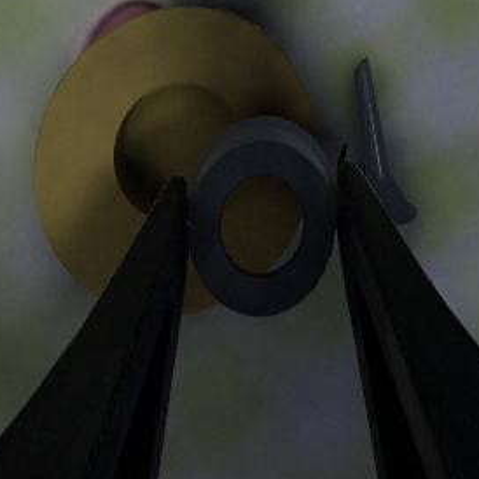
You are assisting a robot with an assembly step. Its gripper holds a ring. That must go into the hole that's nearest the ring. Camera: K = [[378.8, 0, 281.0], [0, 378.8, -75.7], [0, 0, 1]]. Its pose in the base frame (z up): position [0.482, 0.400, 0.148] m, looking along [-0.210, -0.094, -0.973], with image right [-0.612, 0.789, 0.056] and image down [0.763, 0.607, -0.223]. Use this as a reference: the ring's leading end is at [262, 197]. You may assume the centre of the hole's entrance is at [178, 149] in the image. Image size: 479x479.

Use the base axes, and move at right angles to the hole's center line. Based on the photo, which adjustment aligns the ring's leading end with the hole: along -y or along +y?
-y
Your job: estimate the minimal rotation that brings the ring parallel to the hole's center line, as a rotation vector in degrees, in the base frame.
[-4, 4, 0]
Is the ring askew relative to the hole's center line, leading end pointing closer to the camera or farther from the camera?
Farther
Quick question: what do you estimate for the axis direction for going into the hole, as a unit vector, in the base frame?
[0.00, 0.00, -1.00]
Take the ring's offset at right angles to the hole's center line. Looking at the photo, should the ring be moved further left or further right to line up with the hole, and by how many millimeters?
Further left, 25.3 mm
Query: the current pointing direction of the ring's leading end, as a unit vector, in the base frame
[0.07, 0.08, -0.99]
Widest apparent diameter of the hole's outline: 141 px
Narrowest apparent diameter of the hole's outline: 125 px
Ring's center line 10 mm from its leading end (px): [262, 214]
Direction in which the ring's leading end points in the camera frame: [-0.04, 0.32, 0.95]
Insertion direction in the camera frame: [-0.06, 0.22, 0.97]
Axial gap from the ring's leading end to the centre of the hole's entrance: 20.6 mm
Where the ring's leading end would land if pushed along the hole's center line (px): [262, 164]
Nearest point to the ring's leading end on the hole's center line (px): [160, 178]
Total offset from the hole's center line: 25.4 mm
